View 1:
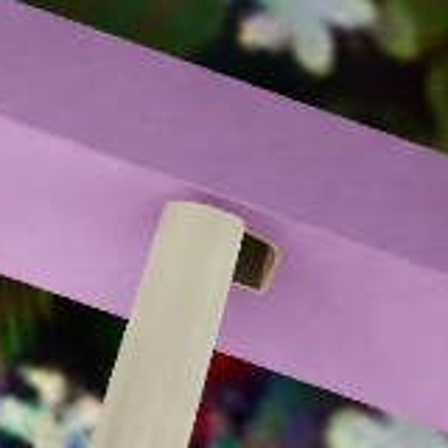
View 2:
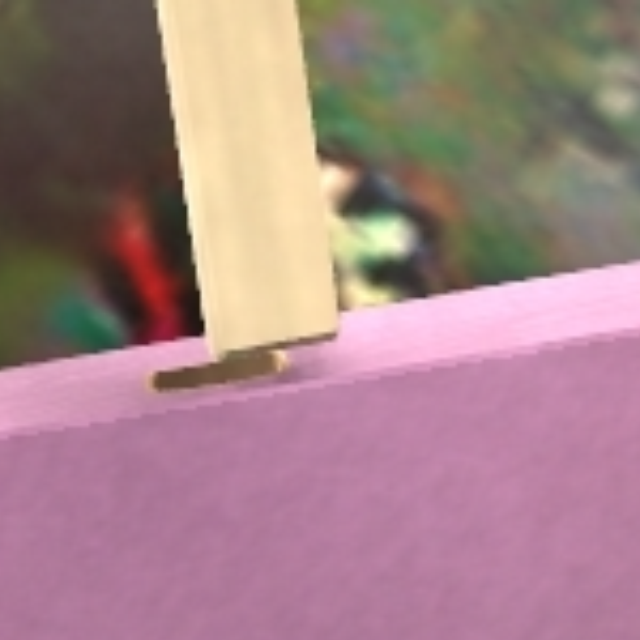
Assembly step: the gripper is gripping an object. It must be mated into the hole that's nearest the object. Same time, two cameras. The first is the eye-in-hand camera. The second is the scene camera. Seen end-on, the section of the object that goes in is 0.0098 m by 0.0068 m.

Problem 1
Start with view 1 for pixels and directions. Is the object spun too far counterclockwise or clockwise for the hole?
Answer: Counterclockwise

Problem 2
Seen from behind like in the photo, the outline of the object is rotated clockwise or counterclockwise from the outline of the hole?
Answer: counterclockwise

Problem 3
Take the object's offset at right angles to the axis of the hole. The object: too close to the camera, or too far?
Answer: Too close

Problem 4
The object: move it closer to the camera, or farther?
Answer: Farther

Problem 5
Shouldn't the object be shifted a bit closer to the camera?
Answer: No

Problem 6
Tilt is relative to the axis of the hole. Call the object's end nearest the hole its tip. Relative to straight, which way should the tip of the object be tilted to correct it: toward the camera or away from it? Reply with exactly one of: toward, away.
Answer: away

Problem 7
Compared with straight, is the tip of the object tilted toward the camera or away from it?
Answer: The tip is tilted 12° toward the camera.

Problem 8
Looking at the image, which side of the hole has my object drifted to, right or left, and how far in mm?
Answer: Left, 4 mm

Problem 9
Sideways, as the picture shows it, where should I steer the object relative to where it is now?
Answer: Further right
